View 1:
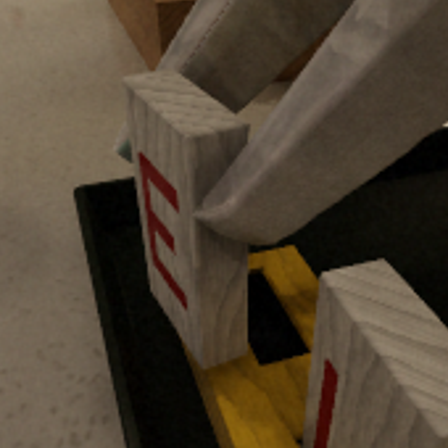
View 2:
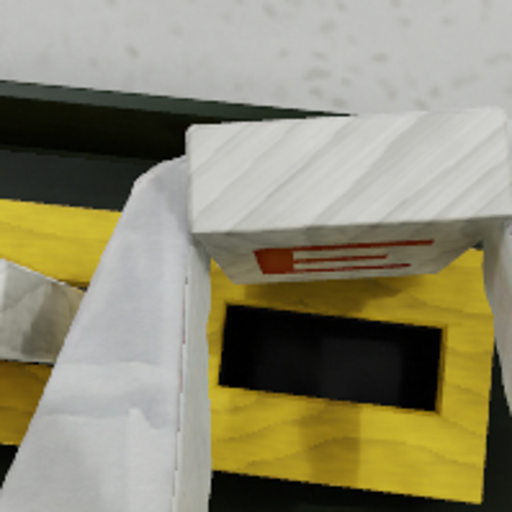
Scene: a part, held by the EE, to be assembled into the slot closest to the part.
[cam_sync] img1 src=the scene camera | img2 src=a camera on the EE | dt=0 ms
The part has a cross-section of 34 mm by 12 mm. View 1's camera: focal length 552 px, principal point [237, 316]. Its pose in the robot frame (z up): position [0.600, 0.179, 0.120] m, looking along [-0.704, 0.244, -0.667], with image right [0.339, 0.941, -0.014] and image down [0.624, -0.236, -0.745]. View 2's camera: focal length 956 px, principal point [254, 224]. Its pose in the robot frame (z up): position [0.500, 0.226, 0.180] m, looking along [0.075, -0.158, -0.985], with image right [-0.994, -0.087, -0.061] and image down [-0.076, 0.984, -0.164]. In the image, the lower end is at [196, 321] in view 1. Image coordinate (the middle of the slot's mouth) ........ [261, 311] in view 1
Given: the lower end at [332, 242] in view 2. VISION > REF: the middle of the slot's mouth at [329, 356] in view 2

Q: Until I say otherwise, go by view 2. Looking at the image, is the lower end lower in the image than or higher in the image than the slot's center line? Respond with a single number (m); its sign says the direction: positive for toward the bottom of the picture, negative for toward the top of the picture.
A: -0.0182

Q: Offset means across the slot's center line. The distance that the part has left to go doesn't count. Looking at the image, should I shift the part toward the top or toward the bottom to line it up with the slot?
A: Shift it toward the bottom of the image.

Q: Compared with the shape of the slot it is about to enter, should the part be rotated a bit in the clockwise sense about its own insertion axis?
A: Yes

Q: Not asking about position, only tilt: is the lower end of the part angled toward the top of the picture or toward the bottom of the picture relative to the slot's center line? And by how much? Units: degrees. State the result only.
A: up, 1°

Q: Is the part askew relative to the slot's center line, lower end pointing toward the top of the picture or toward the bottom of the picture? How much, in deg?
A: up, 1°
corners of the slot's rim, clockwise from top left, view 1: [216, 277], [263, 267], [314, 351], [259, 365]
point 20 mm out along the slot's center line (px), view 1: [262, 249]
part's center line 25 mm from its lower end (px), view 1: [190, 237]
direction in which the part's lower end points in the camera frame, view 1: [0.01, 0.75, 0.66]
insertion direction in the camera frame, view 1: [0.01, 0.75, 0.67]
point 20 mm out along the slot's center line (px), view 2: [331, 352]
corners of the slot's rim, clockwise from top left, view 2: [224, 300], [445, 325], [438, 415], [213, 388]
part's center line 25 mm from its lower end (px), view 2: [338, 217]
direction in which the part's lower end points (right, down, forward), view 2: [0.05, 0.15, 0.99]
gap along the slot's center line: 0.0031 m
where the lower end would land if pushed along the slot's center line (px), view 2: [332, 245]
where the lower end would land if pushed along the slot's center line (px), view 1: [197, 330]
